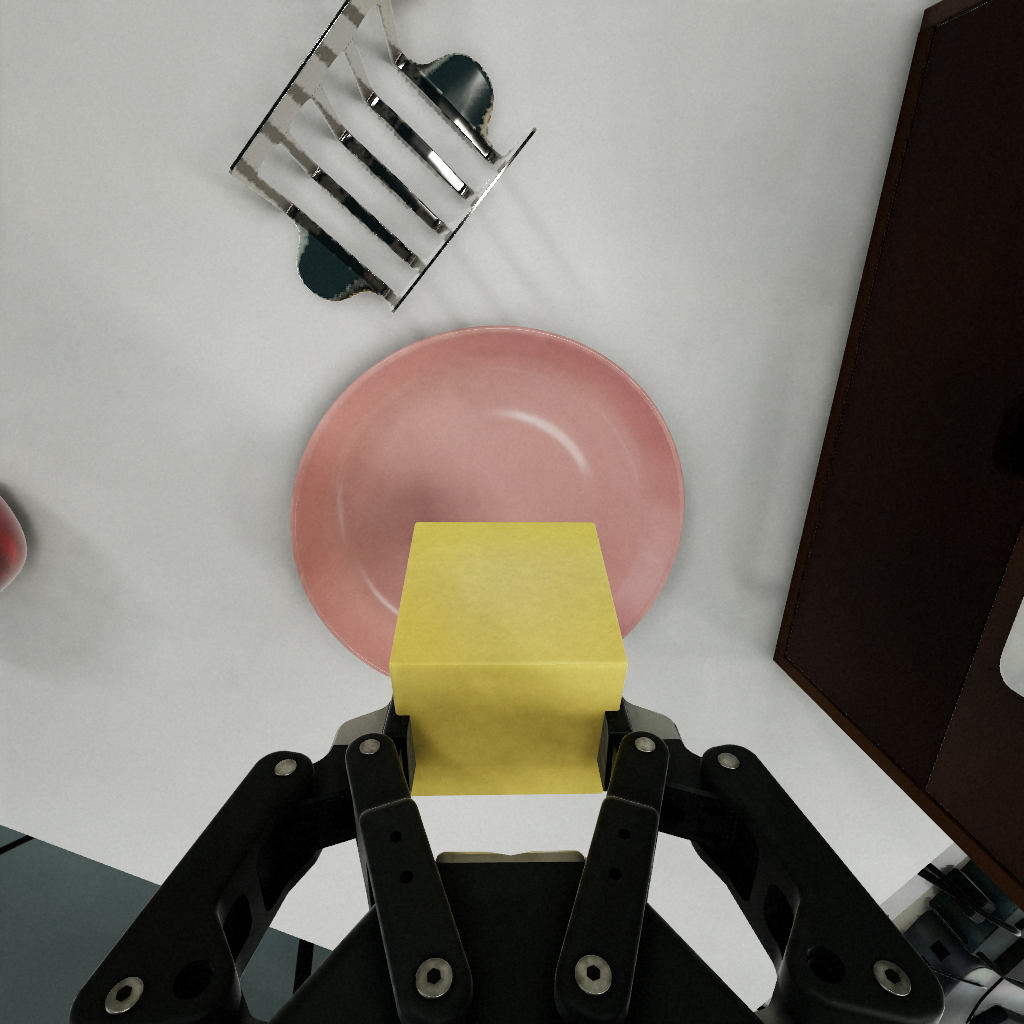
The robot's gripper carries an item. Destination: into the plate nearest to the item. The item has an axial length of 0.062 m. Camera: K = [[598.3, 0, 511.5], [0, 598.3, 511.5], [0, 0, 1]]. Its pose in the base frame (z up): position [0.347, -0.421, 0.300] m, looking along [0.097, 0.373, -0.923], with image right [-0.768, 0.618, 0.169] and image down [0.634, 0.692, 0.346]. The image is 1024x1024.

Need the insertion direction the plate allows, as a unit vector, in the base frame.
[0.00, 0.00, -1.00]
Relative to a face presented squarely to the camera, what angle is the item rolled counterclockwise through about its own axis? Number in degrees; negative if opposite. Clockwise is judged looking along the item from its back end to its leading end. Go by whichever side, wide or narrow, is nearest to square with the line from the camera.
-2
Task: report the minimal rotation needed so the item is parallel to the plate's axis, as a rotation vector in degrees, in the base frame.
[6, -15, 0]
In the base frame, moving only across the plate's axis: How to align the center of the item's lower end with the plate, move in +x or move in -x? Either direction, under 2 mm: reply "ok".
ok
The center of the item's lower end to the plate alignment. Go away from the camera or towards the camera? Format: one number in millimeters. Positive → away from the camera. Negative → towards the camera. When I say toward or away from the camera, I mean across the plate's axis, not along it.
+15.6
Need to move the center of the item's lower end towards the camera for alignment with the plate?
No
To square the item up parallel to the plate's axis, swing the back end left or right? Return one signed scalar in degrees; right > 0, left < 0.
+12
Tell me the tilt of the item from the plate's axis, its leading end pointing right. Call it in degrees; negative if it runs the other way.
+12
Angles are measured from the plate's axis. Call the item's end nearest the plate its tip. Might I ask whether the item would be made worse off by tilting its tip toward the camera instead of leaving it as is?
Yes
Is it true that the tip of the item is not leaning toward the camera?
No
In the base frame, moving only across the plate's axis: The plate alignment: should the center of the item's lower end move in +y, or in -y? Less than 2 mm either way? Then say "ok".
+y
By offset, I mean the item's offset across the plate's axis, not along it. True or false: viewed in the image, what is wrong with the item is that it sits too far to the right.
False
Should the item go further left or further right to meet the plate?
right
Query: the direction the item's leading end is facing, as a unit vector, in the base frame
[-0.26, -0.10, -0.96]
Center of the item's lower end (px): (504, 587)
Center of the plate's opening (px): (498, 532)
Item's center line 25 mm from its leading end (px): (505, 638)
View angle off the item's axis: 42°
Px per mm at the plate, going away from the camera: 1.8
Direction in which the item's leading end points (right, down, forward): [-0.03, -0.57, 0.82]
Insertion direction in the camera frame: [-0.17, -0.35, 0.92]
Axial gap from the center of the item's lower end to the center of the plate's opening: 82.4 mm
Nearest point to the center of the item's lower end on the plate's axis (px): (531, 616)
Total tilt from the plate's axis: 16°
